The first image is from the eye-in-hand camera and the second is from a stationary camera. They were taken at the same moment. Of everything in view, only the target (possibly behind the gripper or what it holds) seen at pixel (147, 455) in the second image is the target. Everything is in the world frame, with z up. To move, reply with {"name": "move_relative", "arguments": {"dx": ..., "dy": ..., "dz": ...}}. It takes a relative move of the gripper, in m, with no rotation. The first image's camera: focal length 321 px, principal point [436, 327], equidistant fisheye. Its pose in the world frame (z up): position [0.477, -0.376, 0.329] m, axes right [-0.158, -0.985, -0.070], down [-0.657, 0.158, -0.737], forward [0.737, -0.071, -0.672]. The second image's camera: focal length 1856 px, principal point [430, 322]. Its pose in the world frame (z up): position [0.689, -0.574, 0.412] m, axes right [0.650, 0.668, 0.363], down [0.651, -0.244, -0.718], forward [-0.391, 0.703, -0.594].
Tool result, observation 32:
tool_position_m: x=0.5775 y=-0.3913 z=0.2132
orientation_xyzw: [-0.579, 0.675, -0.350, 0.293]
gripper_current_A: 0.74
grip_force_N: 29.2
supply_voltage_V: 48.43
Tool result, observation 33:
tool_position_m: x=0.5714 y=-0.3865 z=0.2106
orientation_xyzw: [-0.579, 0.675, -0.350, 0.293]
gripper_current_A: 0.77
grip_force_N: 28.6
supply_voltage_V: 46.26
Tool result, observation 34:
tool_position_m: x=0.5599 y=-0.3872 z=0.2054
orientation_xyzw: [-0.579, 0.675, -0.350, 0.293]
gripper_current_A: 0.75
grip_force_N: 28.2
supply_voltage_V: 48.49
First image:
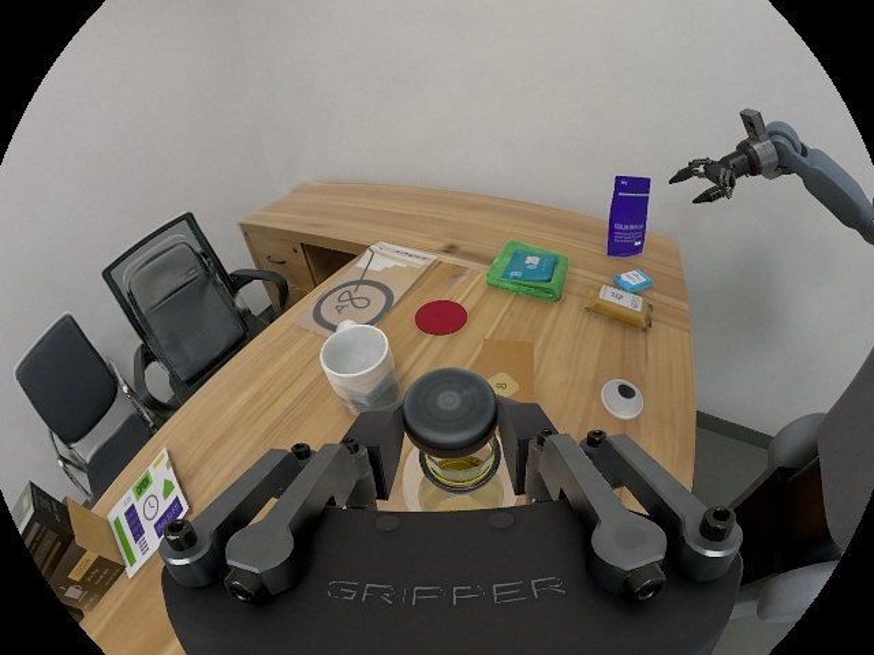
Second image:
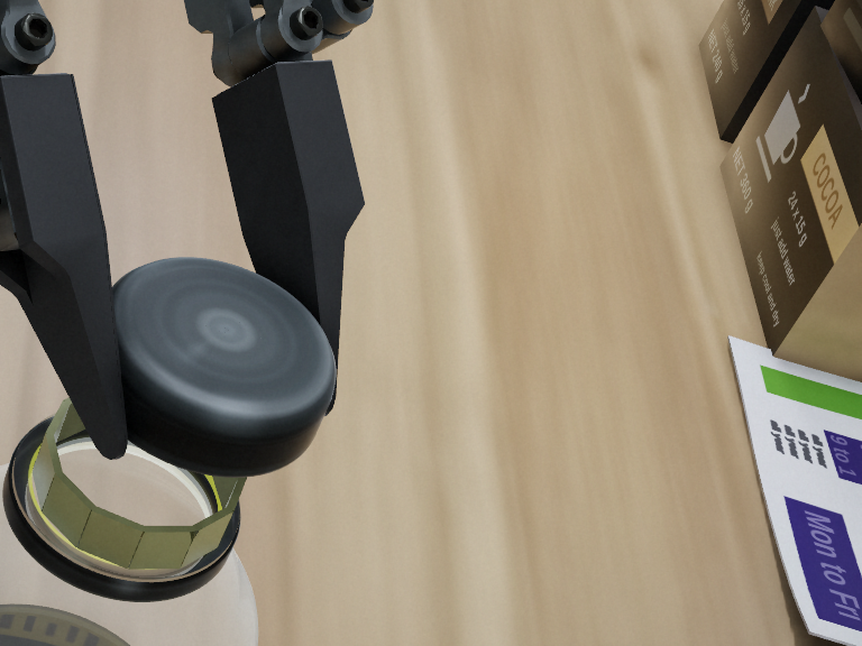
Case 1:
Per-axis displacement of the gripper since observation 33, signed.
x=-0.0115 y=-0.0007 z=-0.0052

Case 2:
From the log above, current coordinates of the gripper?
x=0.5599 y=-0.3872 z=0.2054

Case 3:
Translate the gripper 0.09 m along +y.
{"name": "move_relative", "arguments": {"dx": 0.0000, "dy": 0.0900, "dz": 0.0000}}
